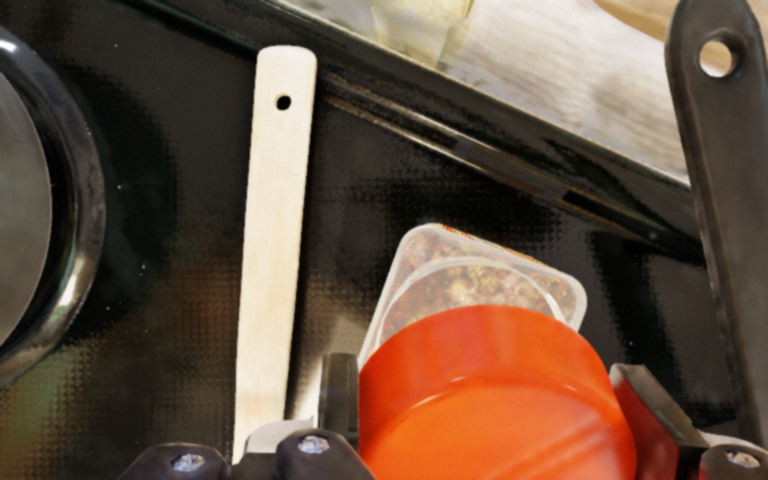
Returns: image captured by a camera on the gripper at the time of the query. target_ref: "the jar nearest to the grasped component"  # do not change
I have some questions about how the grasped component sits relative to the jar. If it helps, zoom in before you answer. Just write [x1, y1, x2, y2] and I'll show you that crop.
[318, 30, 768, 480]
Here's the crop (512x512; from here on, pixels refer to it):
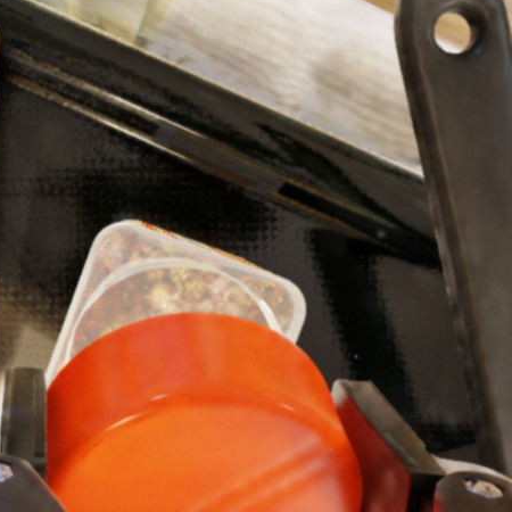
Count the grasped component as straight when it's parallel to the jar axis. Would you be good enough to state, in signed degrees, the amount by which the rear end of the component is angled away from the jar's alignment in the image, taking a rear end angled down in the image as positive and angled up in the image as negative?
+25°
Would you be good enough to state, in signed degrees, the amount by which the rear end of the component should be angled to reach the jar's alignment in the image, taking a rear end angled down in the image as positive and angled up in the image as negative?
-25°
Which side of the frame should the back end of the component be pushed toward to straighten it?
Left
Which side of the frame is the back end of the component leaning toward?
Right
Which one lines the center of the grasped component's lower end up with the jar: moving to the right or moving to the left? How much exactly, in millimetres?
0.1 mm right
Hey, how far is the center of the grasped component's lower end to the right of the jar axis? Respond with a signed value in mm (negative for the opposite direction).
-0.1
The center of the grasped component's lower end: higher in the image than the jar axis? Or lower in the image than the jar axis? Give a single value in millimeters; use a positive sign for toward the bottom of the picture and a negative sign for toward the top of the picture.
5.4
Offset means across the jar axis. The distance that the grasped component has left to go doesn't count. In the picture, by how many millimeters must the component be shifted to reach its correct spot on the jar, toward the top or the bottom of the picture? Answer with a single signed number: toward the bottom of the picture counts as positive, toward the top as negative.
-5.4 mm
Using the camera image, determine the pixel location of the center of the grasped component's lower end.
(183, 437)
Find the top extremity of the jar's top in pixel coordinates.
(177, 266)
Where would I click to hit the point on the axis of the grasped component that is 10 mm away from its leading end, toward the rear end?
(190, 473)
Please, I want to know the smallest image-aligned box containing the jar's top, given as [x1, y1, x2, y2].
[61, 266, 294, 496]
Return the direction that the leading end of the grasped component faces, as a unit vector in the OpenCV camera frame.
[-0.03, -0.46, 0.89]
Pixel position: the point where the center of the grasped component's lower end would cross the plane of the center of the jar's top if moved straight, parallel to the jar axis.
(176, 406)
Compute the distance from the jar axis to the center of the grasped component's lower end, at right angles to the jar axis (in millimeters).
5.4
